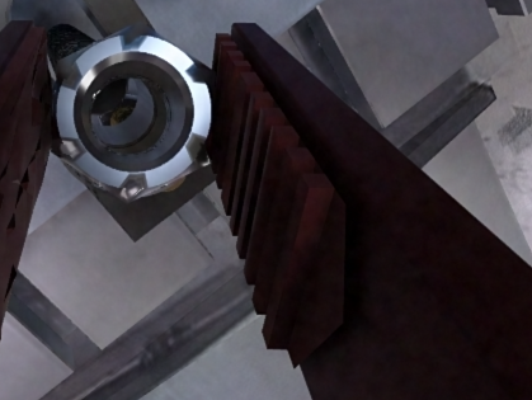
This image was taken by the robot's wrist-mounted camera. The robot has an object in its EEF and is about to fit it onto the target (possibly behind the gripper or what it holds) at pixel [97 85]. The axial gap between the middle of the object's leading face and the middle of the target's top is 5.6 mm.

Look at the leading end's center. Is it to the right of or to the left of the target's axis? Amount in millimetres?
Right, 6 mm

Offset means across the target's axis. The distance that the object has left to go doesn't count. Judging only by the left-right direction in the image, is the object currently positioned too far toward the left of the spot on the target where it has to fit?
No

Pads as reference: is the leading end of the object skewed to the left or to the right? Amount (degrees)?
Left, 0.4°

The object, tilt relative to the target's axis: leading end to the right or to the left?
Right

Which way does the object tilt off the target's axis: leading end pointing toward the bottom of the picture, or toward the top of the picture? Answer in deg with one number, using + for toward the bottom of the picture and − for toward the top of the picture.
+16.6

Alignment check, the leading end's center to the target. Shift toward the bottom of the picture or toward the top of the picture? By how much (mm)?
Up, 5 mm
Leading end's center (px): (129, 115)
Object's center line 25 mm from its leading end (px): (133, 111)
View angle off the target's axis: 14.1°
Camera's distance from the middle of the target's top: 9.2 cm
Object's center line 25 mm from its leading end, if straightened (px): (166, 159)
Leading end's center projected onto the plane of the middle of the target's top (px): (123, 109)
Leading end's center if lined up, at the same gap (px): (101, 90)
